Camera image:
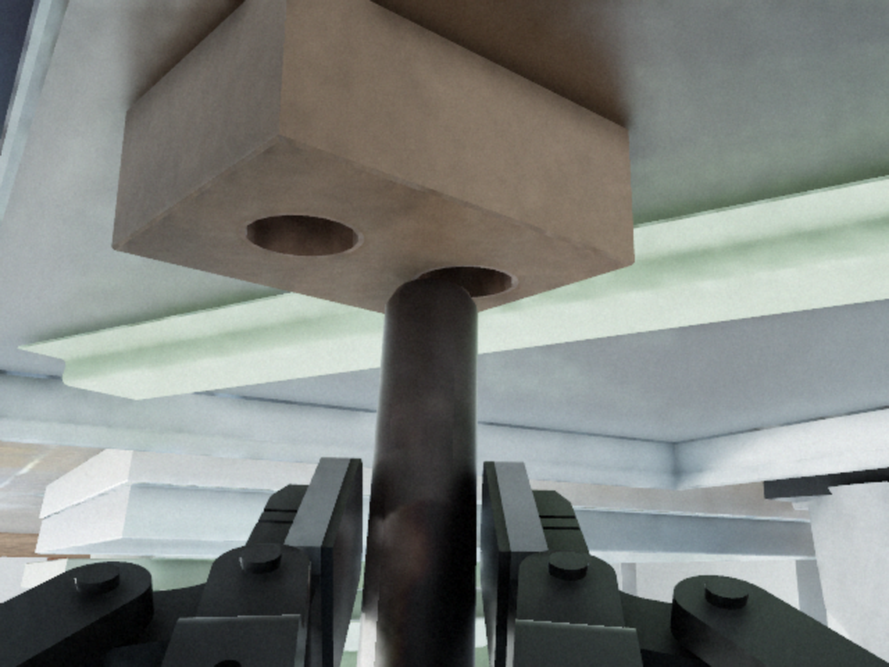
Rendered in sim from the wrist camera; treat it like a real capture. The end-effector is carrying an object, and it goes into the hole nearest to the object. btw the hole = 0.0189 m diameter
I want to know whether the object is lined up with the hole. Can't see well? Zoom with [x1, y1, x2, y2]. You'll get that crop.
[220, 177, 710, 667]
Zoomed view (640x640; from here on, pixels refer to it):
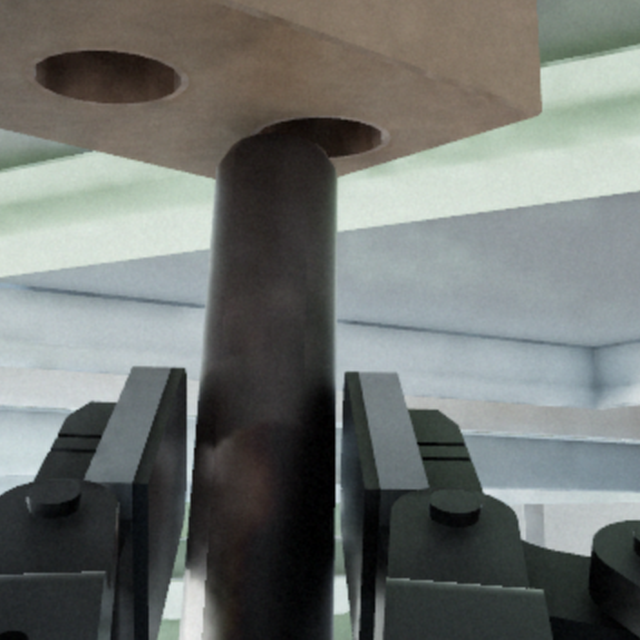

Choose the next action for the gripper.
Tilt the object's tail end 13 degrees away from the viewer, pivoting on its leading end. Shift the object 6.3 mm to the right. Then slide it straight in.
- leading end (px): (277, 159)
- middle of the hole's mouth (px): (320, 138)
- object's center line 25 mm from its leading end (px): (270, 316)
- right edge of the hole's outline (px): (384, 139)
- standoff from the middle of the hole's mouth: 3.4 mm
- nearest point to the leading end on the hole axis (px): (320, 160)
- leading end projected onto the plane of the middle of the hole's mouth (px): (277, 137)
